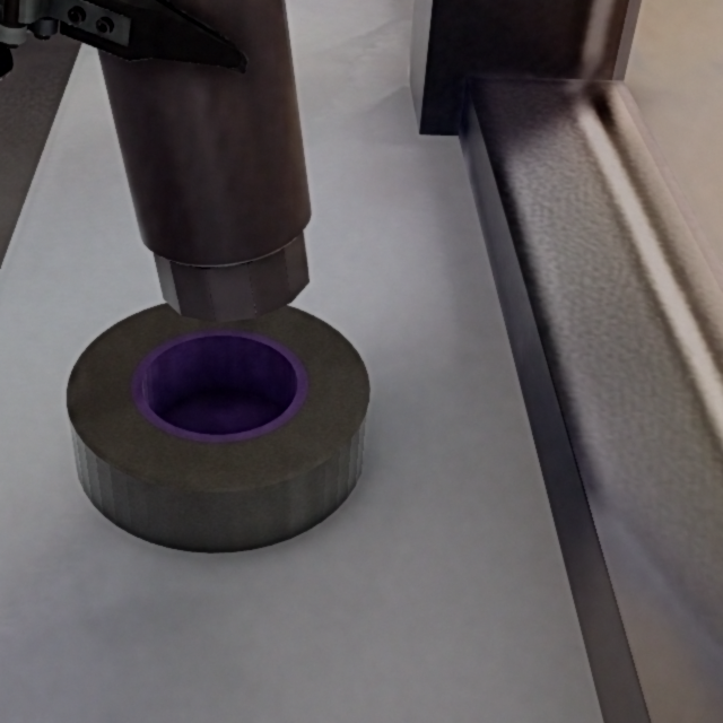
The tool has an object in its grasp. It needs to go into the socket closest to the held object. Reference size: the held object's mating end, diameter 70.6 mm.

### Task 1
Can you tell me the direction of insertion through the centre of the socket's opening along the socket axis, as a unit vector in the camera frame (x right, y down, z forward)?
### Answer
[-0.06, 0.77, 0.63]

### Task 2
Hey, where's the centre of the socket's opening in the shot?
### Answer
[220, 382]

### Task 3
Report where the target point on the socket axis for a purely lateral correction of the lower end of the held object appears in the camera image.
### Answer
[216, 263]

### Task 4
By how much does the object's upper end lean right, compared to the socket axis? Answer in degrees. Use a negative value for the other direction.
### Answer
-8

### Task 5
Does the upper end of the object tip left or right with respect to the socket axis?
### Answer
Left

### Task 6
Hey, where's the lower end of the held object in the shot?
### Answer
[236, 280]

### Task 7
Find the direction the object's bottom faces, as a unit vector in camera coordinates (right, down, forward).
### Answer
[0.08, 0.81, 0.59]

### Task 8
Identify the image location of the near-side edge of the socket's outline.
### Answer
[221, 435]

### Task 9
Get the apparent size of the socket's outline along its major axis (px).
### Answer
155 px

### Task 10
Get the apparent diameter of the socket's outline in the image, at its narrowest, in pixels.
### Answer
98 px

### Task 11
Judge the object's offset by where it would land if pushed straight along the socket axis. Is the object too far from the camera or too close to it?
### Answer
Too close to the camera, by 12.8 mm.

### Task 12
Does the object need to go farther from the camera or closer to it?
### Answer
Farther from the camera, by 12.8 mm.

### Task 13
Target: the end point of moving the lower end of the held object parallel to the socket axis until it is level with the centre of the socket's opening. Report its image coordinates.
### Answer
[238, 399]

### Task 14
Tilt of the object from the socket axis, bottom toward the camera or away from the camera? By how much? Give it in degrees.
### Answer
Toward, 4°

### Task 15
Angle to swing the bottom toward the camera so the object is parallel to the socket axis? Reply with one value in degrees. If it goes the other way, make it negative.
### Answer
-4

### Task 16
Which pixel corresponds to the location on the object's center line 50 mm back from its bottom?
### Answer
[218, 174]
